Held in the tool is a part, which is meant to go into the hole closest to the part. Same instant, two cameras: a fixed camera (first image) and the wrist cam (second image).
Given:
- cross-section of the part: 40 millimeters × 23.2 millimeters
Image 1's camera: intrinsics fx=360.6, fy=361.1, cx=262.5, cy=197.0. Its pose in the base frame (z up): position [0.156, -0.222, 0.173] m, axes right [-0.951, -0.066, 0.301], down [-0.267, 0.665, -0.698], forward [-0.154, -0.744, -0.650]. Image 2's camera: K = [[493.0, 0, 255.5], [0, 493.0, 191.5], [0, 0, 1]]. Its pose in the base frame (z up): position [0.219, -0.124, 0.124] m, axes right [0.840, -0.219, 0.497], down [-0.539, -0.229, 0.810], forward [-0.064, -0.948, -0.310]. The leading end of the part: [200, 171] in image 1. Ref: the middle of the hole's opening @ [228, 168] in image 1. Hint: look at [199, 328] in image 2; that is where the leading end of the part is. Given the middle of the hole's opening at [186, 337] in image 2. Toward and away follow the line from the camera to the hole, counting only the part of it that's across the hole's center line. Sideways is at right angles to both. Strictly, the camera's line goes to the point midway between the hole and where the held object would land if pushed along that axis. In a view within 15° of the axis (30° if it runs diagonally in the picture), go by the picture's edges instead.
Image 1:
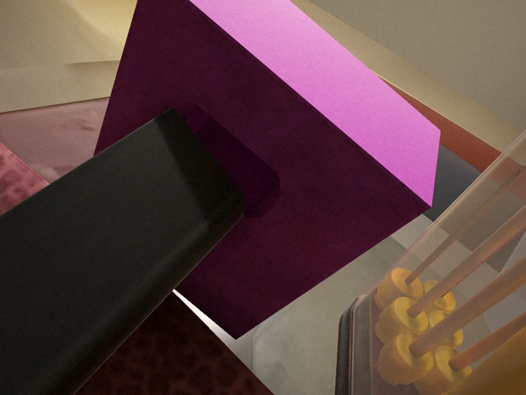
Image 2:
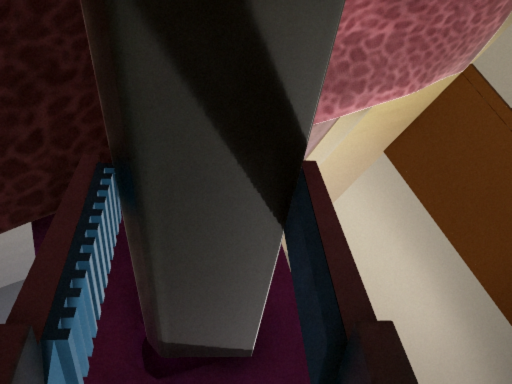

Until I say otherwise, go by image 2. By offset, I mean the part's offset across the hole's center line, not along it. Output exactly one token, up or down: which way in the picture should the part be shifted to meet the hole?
down
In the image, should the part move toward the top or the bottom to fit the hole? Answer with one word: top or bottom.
bottom
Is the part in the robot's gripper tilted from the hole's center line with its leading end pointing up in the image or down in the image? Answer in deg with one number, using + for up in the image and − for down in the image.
-13.2
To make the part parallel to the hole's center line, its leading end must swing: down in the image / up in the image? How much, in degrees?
13.2 degrees up
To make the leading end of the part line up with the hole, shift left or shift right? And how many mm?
5.2 mm left
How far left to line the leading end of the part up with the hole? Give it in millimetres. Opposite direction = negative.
5.2
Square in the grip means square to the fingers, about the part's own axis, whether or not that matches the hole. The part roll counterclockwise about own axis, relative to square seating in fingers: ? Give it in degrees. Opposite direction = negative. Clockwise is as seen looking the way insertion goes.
-0.2
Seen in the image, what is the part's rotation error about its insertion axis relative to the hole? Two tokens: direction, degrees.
clockwise 15.1
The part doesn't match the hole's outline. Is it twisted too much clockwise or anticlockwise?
clockwise
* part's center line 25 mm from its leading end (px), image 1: [142, 219]
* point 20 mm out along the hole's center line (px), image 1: [195, 199]
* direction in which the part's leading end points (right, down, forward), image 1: [0.56, -0.59, 0.58]
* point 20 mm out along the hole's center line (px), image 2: [185, 330]
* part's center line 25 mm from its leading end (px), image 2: [200, 300]
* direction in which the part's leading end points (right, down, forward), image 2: [-0.10, 0.61, 0.79]
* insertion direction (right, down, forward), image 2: [-0.11, 0.41, 0.90]
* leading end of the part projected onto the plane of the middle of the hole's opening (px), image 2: [199, 331]
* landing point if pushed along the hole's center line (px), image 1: [214, 159]
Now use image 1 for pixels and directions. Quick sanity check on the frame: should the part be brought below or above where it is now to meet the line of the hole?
Below
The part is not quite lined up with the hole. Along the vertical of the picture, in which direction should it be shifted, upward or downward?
Downward
